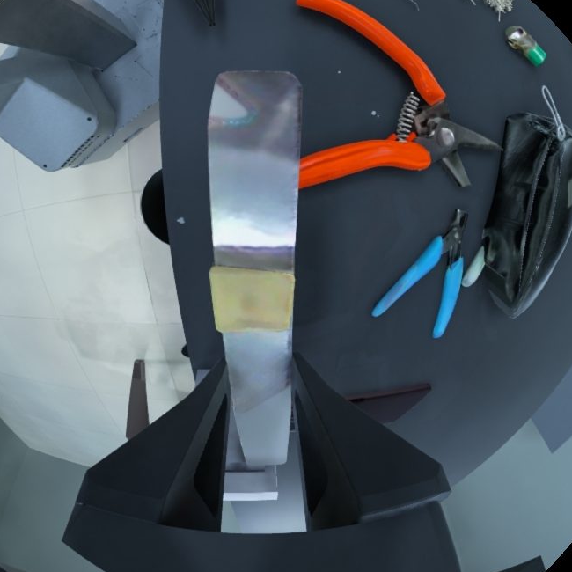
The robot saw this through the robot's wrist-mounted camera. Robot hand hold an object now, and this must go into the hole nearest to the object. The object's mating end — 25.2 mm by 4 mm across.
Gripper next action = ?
Swing the object's rear end 4.1° toward the camera, pivoting on its leading end. Move the object 14.8 mm left. Then push it straight in.
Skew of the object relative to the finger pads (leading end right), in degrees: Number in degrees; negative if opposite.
0.6
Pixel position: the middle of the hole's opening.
(242, 467)
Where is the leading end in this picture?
(265, 463)
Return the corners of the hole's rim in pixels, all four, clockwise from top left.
(220, 462), (264, 461), (265, 471), (219, 472)
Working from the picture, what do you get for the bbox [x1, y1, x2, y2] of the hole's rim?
[219, 461, 265, 472]
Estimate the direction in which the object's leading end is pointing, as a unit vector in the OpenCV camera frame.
[0.02, 0.89, 0.46]
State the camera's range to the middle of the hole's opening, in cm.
18.4 cm
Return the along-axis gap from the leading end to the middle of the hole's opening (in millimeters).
2.1 mm
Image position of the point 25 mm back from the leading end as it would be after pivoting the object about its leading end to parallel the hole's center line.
(265, 446)
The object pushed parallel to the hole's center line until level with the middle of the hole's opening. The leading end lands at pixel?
(265, 464)
